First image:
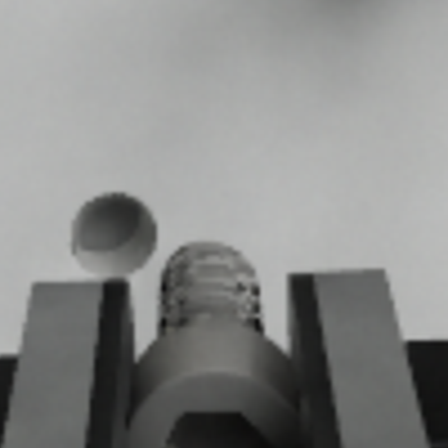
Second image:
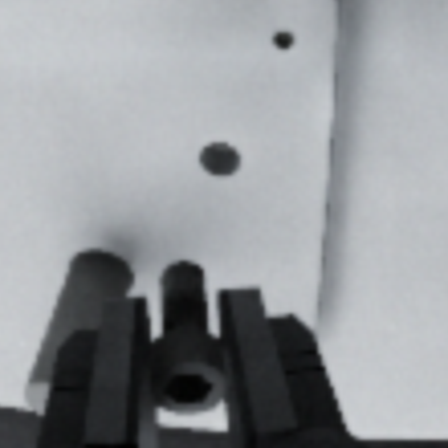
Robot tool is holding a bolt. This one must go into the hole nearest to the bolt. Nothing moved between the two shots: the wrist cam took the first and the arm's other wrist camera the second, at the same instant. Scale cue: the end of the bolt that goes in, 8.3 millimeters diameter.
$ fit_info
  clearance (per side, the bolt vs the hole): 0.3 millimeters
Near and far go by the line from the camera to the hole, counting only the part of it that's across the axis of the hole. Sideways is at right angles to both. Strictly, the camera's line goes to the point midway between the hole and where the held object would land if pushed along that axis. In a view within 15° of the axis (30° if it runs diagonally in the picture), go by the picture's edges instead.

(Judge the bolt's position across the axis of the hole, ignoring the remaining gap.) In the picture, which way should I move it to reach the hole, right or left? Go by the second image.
right
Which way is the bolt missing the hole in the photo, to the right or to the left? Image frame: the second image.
It's missing it to the left.
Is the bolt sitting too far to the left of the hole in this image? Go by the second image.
Yes
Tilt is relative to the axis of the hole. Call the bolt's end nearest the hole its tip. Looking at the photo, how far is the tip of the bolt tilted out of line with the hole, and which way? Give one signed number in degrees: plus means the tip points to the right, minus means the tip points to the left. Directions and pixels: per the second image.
-10°
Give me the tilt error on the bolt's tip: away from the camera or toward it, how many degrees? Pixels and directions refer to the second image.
Away from the camera, 8°
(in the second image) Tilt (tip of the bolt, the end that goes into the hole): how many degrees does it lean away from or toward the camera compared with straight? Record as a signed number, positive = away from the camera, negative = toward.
8°
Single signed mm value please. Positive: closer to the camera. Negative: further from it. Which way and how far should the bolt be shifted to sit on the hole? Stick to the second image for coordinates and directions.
5
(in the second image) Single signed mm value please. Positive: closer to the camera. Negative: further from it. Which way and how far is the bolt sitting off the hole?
-5
